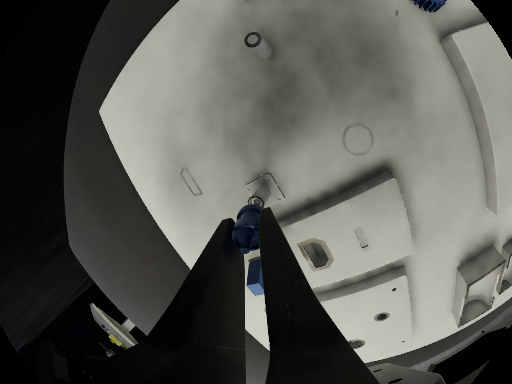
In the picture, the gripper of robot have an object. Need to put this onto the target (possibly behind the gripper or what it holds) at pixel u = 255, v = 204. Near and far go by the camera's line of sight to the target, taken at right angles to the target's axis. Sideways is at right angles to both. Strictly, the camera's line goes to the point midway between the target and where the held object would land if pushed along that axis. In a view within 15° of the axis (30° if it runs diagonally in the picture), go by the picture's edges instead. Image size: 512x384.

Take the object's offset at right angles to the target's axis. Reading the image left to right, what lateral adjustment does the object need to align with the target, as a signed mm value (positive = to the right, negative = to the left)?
-3.2 mm

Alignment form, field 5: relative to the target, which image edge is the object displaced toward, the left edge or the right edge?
Right edge

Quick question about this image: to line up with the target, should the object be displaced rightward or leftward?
It should be displaced leftward.

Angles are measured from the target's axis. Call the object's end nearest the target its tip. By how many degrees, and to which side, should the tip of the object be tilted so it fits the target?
10.0° to the right

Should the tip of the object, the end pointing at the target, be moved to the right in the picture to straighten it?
Yes
